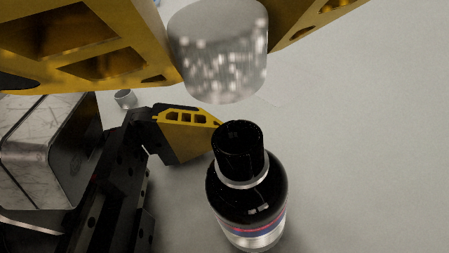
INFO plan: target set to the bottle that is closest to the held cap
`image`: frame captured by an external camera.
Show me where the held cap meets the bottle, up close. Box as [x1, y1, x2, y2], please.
[120, 0, 330, 210]
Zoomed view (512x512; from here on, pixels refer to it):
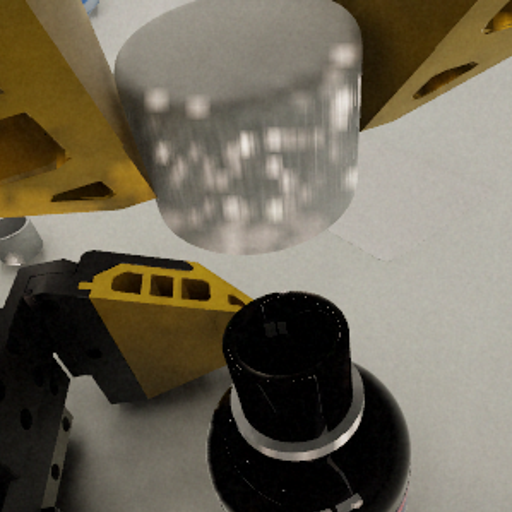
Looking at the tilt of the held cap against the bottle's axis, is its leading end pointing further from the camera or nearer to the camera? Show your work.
If it were straight, the held cap would be seen about 60° from end-on
It's seen about 53° from end-on
Its rear end leans 60 - 53 = 7° nearer to the camera, so its leading end points further from the camera
Answer: Further
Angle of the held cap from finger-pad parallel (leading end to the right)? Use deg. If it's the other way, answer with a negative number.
-1
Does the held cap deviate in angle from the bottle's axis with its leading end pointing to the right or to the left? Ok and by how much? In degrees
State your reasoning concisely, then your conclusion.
Leading end at (255, 184)
10 mm back along its center line: (245, 117)
If it were straight, that would be at (241, 113)
The difference has a component of 3.1 px to the right
At about 8.14 px/mm, that's 3.1 / 8.14 = 0.4 mm
Its rear end leans asin(0.4 / 10) = 2° that way, so its leading end points to the left
Answer: 2 degrees left
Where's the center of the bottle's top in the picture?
(284, 334)
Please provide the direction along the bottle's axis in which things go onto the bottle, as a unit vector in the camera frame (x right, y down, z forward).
[0.17, 0.70, 0.69]
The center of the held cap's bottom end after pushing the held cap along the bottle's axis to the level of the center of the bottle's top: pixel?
(284, 332)
